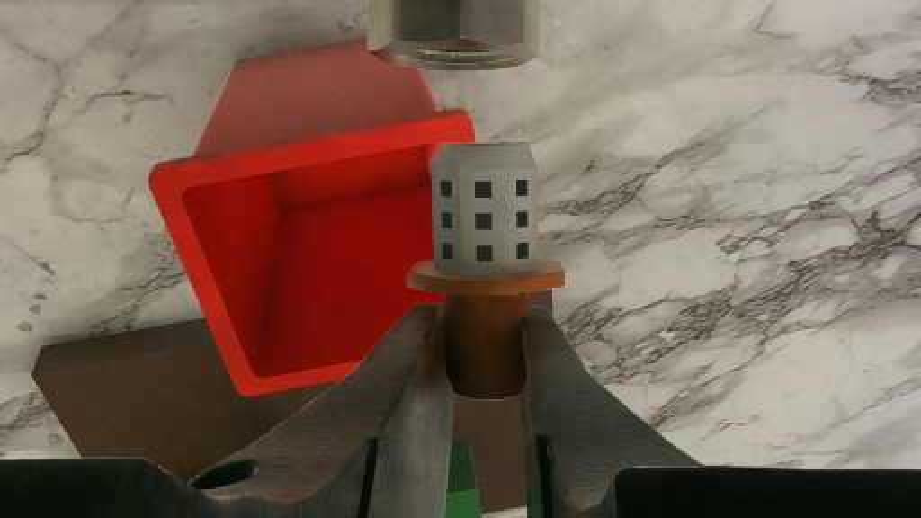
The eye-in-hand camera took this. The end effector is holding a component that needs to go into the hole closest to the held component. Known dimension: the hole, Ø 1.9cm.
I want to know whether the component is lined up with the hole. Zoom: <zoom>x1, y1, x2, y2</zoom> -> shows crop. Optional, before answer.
<zoom>320, 0, 790, 470</zoom>
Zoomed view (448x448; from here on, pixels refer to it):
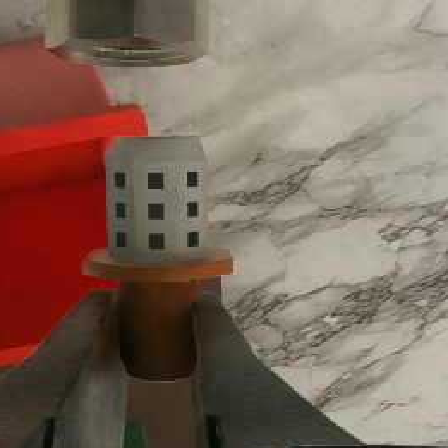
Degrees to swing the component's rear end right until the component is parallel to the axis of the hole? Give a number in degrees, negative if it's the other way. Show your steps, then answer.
Leading end at (157, 136)
30 mm back along its center line: (159, 307)
If it were straight, that would be at (154, 309)
The difference has a component of 5.1 px right
At about 5.69 px/mm, that's 5.1 / 5.69 = 0.9 mm
Its rear end leans asin(0.9 / 30) = 2° that way, so its leading end points left
=> -2
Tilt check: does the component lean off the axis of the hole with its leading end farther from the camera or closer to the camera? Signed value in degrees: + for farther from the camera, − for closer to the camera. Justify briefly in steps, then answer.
Leading end at (157, 136)
30 mm back along its center line: (159, 307)
If it were straight, that would be at (154, 309)
The difference has a component of 1.9 px farther from the camera
At about 0.87 px/mm, that's 1.9 / 0.87 = 2.2 mm
Its rear end leans asin(2.2 / 30) = 4° that way, so its leading end points closer to the camera
=> -4
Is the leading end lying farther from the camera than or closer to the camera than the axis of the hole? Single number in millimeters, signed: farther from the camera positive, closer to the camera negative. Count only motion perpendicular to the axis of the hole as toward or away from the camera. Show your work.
Leading end at (157, 136), hole at (127, 56)
Gap along the axis ≈ 13.4 mm
Pushed straight in, it lands at (158, 57)
Its miss has a component of 0.2 px farther from the camera
Scale that way ≈ 0.92 px/mm
Offset = 0.2 / 0.92 = 0.2 mm
=> 0.2
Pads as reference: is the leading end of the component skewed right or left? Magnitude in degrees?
Right, 1°
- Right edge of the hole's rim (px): (183, 57)
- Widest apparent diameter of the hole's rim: 112 px
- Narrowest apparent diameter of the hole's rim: 18 px
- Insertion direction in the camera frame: [0.01, -1.00, -0.08]
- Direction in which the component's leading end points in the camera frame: [-0.02, -0.99, -0.15]
